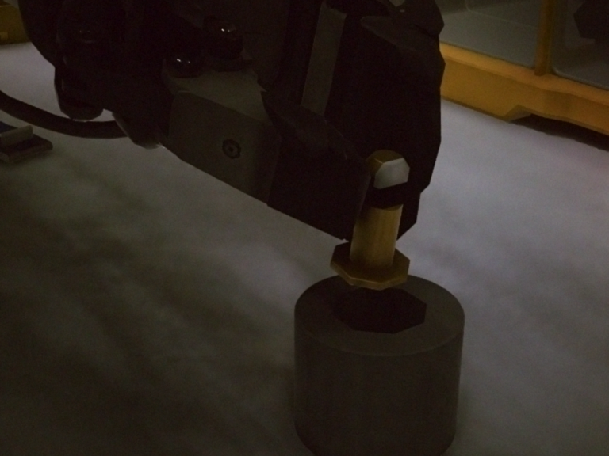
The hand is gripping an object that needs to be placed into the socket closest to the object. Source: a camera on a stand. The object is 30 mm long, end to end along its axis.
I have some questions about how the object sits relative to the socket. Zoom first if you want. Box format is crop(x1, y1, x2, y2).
crop(210, 80, 560, 430)
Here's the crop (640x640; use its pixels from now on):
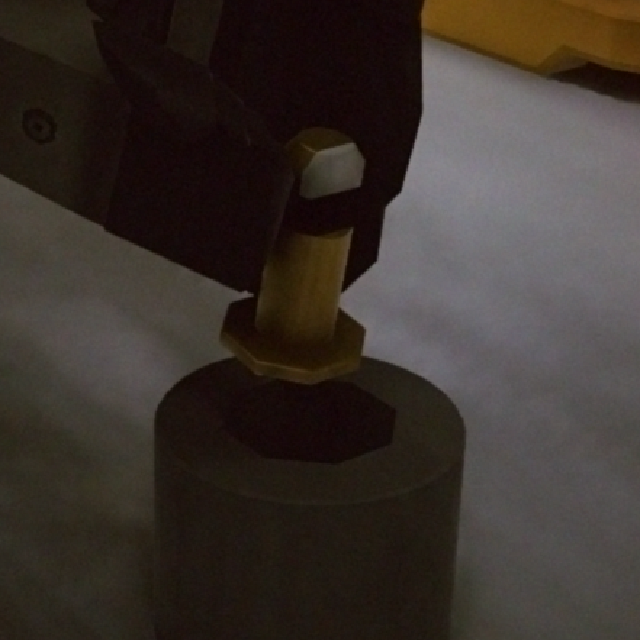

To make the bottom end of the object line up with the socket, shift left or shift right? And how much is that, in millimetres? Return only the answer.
2.7 mm right

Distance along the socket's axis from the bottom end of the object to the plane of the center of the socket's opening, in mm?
13.3 mm

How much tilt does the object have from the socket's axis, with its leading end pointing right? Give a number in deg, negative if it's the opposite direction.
-6.3

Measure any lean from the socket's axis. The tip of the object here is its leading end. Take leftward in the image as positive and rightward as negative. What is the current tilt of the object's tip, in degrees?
6.3°

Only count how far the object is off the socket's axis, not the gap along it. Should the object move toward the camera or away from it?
away

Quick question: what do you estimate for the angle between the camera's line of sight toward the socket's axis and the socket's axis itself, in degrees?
60.7

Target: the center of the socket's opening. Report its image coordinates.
(309, 418)

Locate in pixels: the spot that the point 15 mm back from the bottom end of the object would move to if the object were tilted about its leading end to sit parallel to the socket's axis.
(295, 236)

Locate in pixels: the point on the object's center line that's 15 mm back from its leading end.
(308, 243)

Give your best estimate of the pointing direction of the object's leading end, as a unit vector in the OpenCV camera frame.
[-0.11, 0.85, 0.52]

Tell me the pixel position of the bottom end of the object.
(291, 343)

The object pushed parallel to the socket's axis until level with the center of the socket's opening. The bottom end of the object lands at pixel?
(288, 433)

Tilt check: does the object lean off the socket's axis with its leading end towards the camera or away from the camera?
away

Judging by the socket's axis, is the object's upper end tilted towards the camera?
yes
